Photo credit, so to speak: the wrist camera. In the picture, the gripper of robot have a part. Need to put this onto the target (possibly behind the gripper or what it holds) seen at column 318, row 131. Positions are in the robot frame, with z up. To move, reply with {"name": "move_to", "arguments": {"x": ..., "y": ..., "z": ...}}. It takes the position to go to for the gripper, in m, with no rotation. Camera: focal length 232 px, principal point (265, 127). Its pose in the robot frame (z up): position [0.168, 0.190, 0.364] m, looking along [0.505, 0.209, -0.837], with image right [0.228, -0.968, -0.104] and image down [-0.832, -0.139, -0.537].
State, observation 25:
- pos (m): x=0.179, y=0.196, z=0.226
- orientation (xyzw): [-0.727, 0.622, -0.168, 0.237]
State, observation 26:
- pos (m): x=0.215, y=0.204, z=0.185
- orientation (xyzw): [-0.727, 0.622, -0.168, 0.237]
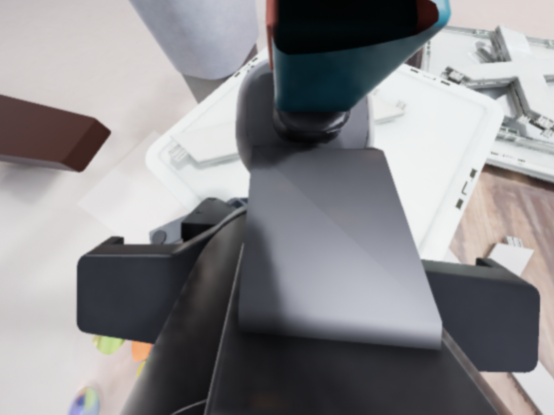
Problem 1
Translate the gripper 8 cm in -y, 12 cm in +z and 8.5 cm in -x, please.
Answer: {"name": "move_to", "arguments": {"x": 0.130, "y": 0.124, "z": 0.305}}
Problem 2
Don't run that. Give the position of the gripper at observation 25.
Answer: x=0.179, y=0.196, z=0.226
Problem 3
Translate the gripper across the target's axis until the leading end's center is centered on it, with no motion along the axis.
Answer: {"name": "move_to", "arguments": {"x": 0.222, "y": 0.176, "z": 0.185}}
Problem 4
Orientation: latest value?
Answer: [-0.727, 0.622, -0.168, 0.237]
